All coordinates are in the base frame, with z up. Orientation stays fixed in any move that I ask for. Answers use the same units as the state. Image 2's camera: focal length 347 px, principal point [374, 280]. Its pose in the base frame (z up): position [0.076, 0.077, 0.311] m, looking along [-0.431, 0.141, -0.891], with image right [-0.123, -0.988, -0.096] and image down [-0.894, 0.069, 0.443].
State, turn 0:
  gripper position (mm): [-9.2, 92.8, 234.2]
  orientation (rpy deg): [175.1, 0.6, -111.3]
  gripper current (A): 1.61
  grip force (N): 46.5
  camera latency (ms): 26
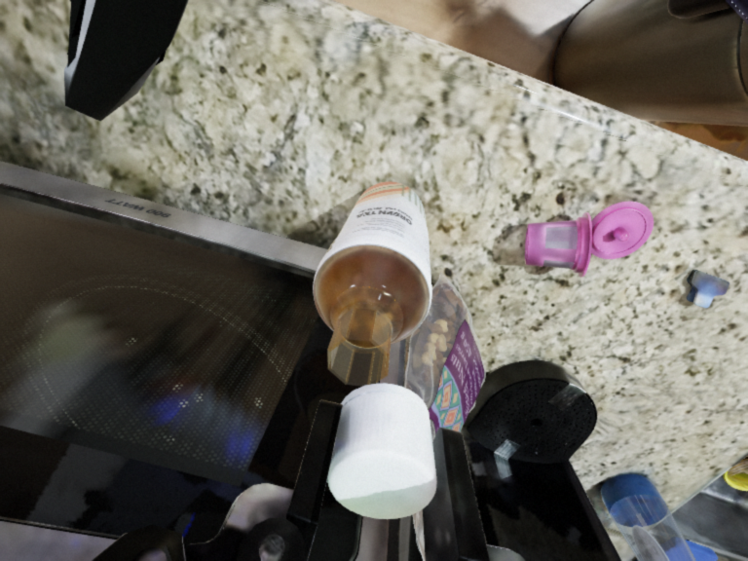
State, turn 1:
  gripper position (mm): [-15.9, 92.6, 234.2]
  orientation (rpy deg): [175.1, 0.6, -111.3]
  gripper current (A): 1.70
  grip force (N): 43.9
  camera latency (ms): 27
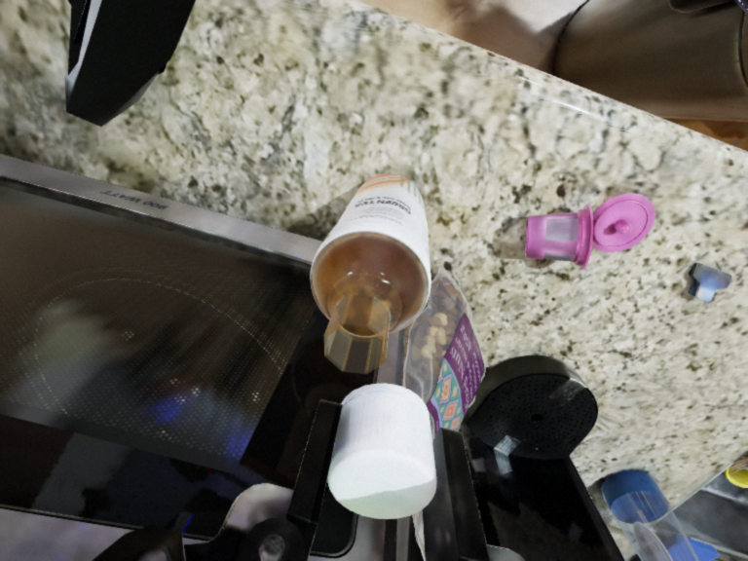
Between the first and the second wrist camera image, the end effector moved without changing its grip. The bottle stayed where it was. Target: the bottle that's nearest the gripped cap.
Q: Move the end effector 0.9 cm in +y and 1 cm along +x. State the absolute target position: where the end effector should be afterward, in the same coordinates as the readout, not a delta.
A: [-5.9, 101.6, 234.2]
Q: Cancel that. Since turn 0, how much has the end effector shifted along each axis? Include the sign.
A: [-6.7, -0.2, 0.0]
